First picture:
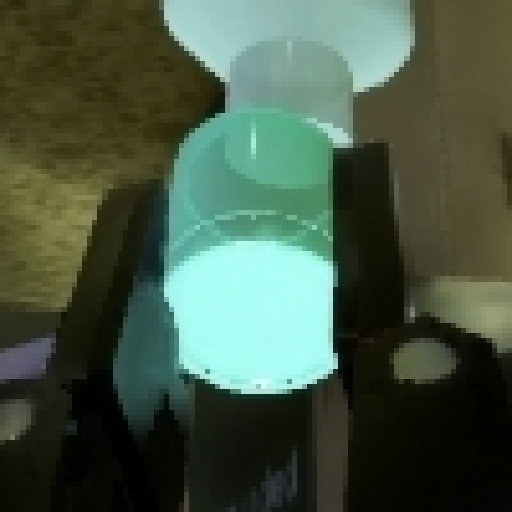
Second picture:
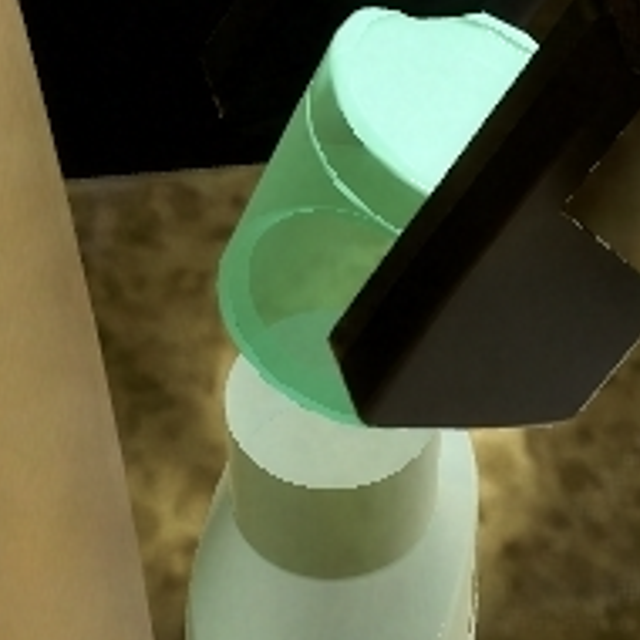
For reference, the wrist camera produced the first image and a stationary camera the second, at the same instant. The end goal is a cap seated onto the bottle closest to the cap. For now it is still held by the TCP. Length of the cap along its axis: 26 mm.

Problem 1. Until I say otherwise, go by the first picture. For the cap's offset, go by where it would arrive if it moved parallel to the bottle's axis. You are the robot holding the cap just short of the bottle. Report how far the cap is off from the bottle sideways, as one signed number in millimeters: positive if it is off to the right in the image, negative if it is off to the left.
-4.1 mm
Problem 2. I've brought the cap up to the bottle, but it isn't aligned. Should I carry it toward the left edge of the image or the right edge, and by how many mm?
The right edge, 4.1 mm
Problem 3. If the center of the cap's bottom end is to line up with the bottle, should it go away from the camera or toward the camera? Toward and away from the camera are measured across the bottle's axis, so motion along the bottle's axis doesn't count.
away
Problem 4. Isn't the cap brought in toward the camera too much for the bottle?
Yes
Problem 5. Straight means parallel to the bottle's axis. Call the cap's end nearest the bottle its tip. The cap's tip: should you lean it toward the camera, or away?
toward
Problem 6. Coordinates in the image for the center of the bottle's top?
(289, 153)
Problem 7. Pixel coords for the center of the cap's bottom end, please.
(258, 177)
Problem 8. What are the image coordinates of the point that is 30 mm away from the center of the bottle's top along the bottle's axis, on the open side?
(289, 374)
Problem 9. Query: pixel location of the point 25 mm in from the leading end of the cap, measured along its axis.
(257, 318)
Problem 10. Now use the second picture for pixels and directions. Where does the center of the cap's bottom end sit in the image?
(347, 315)
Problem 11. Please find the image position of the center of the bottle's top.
(334, 395)
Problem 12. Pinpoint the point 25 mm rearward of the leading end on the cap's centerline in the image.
(468, 105)
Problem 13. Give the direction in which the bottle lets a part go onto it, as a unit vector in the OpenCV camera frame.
[-0.04, 0.75, 0.66]
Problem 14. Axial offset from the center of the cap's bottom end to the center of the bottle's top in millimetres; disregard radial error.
4.8 mm
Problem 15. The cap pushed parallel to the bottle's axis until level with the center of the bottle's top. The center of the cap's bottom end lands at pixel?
(346, 352)
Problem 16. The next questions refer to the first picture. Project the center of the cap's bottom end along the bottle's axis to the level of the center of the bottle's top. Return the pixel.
(259, 145)
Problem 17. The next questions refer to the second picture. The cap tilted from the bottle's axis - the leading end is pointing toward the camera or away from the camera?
toward
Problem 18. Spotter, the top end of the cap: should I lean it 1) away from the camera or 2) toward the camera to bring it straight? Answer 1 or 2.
2
